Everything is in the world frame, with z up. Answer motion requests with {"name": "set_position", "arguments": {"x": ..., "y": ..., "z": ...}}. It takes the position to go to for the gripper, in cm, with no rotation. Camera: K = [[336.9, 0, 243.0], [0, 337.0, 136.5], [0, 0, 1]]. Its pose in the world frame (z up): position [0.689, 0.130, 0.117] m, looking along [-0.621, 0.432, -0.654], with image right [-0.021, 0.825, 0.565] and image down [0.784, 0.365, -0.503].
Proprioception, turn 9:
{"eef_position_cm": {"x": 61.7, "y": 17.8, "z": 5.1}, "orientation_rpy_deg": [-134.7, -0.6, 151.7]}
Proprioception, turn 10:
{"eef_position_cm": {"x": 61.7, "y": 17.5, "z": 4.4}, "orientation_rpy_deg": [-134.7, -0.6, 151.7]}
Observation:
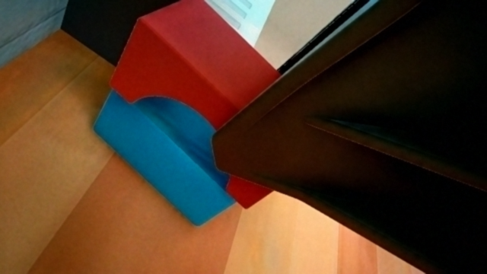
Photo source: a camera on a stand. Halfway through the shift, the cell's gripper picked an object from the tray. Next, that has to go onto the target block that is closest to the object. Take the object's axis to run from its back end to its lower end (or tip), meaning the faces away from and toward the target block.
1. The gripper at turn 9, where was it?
{"x": 61.7, "y": 17.8, "z": 5.1}
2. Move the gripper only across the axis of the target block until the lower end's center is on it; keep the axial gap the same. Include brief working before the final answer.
Now at {"x": 61.7, "y": 17.5, "z": 4.4}
Move by {"x": -0.3, "y": 0.0, "z": 0.0}
x: 61.7 - 0.3 = 61.4
y: 17.5 + 0.0 = 17.5
z: 4.4 + 0.0 = 4.4
Final answer: {"name": "set_position", "arguments": {"x": 61.4, "y": 17.5, "z": 4.4}}
